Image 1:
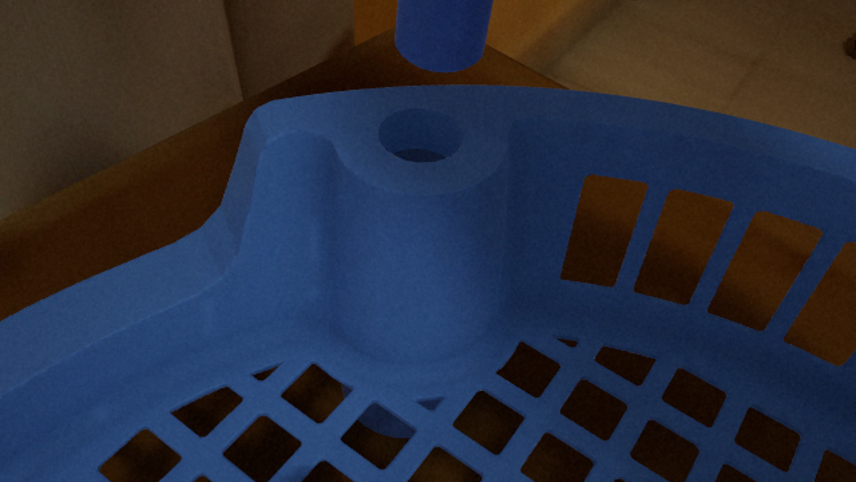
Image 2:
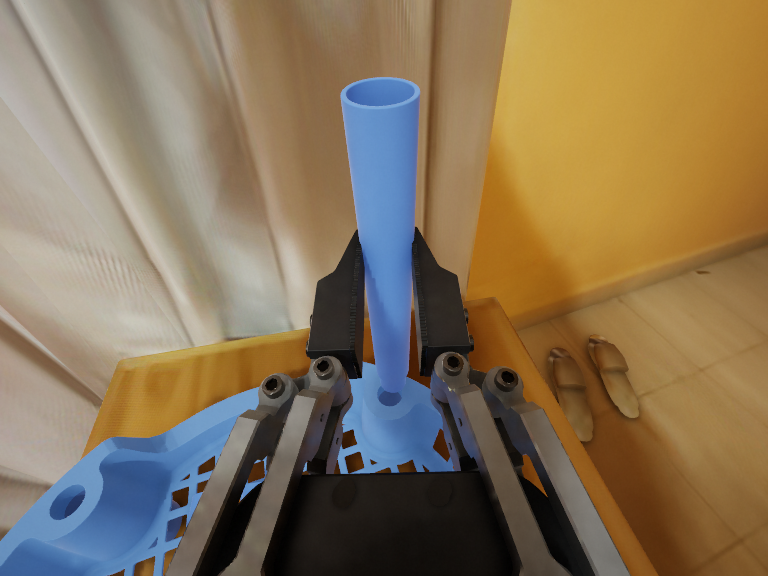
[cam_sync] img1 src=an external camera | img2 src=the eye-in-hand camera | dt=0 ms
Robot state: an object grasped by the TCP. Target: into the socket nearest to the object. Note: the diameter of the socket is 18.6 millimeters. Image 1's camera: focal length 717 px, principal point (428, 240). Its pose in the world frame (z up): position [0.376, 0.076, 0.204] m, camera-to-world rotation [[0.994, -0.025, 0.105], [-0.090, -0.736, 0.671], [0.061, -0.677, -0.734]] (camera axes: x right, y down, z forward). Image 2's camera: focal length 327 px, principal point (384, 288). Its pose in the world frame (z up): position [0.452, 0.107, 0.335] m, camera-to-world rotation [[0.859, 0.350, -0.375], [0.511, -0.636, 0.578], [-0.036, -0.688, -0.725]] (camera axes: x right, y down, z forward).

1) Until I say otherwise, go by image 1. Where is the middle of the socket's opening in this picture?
(420, 134)
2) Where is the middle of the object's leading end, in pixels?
(439, 47)
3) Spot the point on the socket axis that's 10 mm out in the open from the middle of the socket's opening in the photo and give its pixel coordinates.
(423, 97)
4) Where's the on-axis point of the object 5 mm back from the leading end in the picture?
(441, 26)
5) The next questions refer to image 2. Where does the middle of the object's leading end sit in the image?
(393, 380)
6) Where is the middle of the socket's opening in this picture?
(389, 394)
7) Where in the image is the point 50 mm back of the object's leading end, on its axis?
(391, 344)
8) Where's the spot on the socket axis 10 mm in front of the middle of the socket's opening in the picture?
(389, 387)
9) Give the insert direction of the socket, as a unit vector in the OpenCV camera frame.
[0.04, 0.69, 0.73]
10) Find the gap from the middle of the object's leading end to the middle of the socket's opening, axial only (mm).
21.3 mm
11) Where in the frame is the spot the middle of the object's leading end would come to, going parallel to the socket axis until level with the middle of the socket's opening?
(393, 394)
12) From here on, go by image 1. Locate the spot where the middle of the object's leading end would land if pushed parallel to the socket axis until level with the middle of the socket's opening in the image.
(432, 131)
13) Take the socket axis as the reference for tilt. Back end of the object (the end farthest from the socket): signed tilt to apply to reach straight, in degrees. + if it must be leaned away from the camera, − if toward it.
3°
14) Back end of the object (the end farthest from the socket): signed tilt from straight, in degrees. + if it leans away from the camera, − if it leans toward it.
-3°
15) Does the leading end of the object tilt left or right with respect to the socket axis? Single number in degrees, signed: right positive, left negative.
-2
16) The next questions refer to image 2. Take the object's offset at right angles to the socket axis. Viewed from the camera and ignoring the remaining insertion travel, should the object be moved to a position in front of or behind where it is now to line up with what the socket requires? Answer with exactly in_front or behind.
behind
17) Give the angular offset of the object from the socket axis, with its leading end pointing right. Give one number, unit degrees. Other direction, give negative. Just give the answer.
0
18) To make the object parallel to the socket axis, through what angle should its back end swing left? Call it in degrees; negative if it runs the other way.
0
